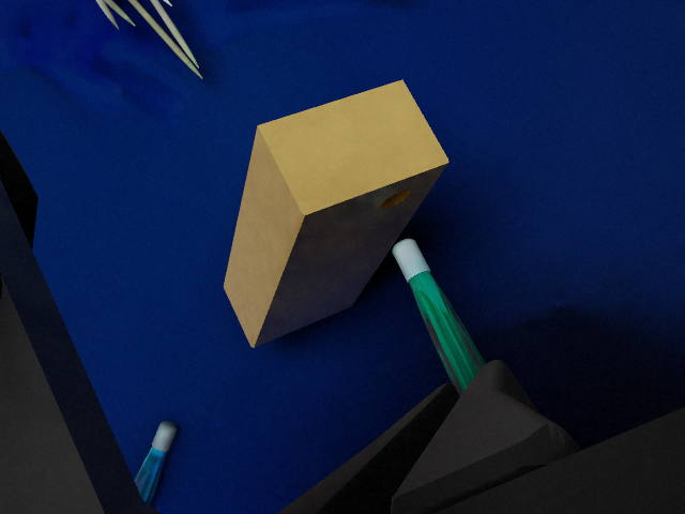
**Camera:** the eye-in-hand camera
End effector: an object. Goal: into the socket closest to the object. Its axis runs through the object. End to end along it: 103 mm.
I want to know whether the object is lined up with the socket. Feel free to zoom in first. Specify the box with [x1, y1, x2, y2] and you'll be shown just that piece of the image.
[310, 100, 540, 330]
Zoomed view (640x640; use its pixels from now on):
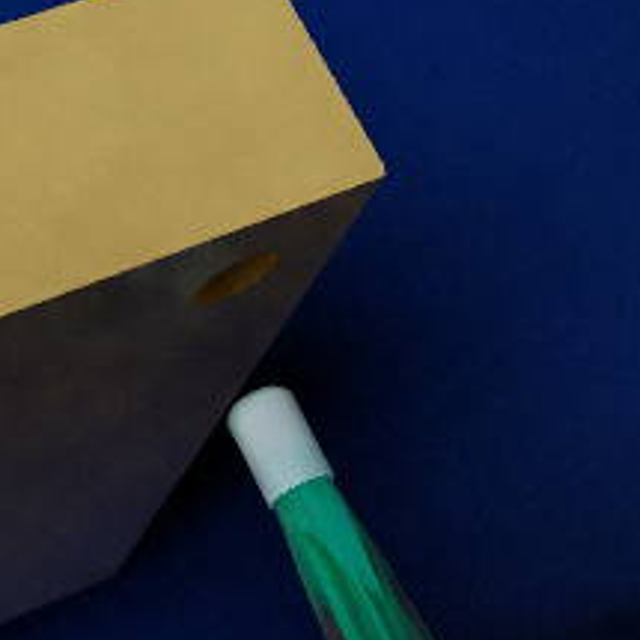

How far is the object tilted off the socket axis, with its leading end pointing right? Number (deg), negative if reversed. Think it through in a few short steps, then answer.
Leading end at [252, 396]
10 mm back along its center line: [312, 512]
If it were straight, that would be at [315, 511]
The difference has a component of 2.6 px left
At about 13.54 px/mm, that's 2.6 / 13.54 = 0.2 mm
Its tail end leans asin(0.2 / 10) = 1° that way, so its leading end points right
Answer: 1

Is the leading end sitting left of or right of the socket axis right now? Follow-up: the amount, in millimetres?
Left, 3.0 mm

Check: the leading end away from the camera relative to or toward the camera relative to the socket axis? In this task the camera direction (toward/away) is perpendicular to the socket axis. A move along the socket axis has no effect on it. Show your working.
Leading end at [252, 396], socket at [235, 278]
Gap along the axis ≈ 5.9 mm
Pushed straight in, it lands at [217, 330]
Its miss has a component of 36.4 px away from the camera
Scale that way ≈ 3.81 px/mm
Offset = 36.4 / 3.81 = 9.6 mm
Answer: Away
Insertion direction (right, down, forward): [-0.44, -0.86, 0.26]
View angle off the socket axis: 73°
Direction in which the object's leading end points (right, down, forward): [-0.42, -0.86, 0.29]
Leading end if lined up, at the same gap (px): [273, 348]
